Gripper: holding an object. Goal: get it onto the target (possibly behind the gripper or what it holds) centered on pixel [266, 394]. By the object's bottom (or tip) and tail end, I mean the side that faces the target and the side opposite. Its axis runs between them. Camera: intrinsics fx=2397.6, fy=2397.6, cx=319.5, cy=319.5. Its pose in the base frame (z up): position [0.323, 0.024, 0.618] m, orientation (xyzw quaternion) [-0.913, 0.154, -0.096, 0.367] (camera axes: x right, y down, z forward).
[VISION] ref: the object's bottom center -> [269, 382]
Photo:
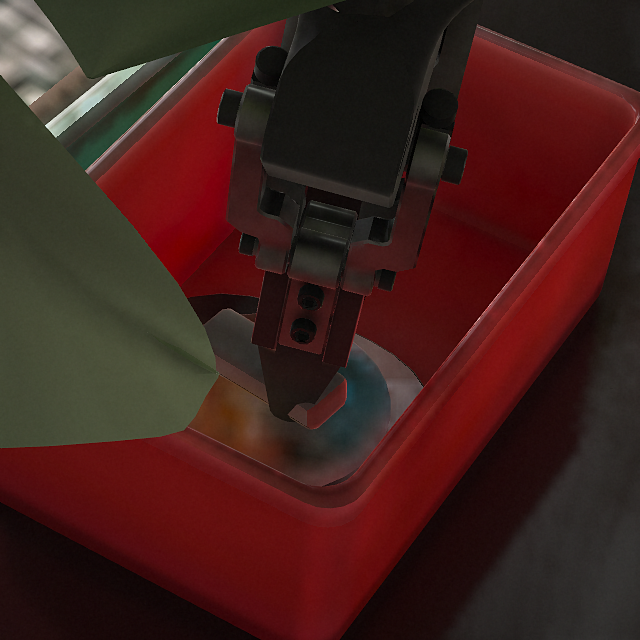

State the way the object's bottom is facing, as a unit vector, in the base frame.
[0.05, -0.03, -1.00]
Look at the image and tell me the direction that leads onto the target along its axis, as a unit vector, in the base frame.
[0.00, 0.00, -1.00]
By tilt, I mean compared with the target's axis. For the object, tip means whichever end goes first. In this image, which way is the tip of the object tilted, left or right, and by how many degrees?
Right, 3 degrees
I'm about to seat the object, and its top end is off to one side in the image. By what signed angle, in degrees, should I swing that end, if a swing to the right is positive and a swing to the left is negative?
3°
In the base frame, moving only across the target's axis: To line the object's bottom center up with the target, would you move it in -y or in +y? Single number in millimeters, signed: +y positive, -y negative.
-0.1
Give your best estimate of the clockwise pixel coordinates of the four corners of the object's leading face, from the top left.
[190, 360], [226, 331], [349, 404], [313, 436]
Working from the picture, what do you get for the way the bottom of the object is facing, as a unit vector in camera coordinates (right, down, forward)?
[-0.01, 0.71, 0.70]
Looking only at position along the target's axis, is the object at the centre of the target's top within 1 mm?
no
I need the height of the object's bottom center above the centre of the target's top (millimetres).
3.8
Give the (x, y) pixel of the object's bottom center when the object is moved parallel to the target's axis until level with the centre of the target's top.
[268, 394]
